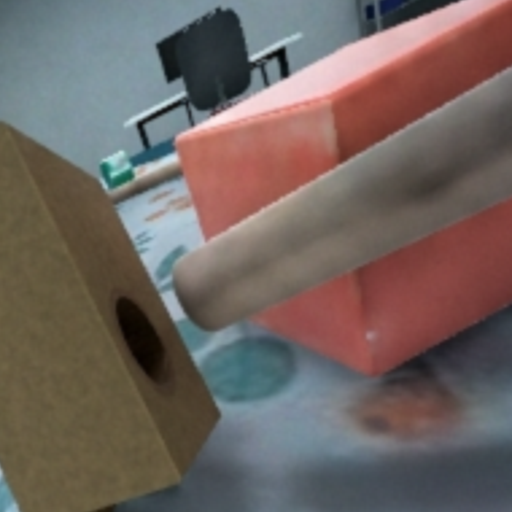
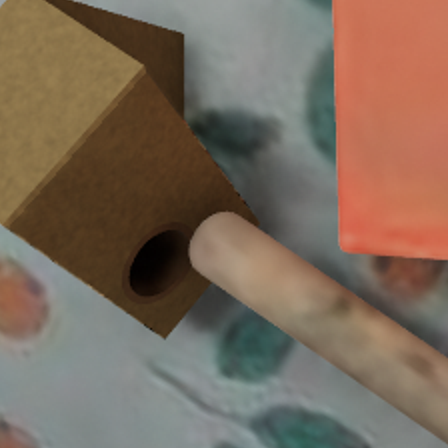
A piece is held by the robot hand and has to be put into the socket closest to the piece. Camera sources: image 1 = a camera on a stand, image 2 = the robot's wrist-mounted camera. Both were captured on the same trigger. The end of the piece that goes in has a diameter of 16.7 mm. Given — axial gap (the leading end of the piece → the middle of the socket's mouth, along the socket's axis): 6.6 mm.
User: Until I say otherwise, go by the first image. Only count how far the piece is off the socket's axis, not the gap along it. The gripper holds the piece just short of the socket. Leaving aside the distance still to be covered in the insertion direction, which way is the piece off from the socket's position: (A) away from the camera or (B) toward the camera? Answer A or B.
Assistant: A
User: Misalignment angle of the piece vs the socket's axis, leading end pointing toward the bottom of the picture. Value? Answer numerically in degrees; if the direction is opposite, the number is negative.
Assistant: -1
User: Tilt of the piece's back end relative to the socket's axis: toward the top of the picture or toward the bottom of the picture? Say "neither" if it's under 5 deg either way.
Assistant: neither
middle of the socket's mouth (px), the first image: (144, 340)
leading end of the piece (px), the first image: (180, 303)
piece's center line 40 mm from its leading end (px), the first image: (408, 186)
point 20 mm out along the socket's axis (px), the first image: (248, 286)
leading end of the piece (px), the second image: (205, 234)
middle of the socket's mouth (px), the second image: (160, 263)
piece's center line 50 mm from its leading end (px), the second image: (372, 349)
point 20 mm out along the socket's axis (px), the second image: (225, 307)
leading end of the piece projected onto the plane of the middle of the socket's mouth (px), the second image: (183, 219)
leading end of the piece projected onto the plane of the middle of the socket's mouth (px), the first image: (153, 318)
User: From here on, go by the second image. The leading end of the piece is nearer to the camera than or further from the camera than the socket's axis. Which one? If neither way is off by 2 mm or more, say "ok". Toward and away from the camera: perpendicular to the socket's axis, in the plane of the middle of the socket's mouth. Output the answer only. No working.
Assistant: nearer
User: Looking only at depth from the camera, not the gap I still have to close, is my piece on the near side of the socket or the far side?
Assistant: It's on the near side.
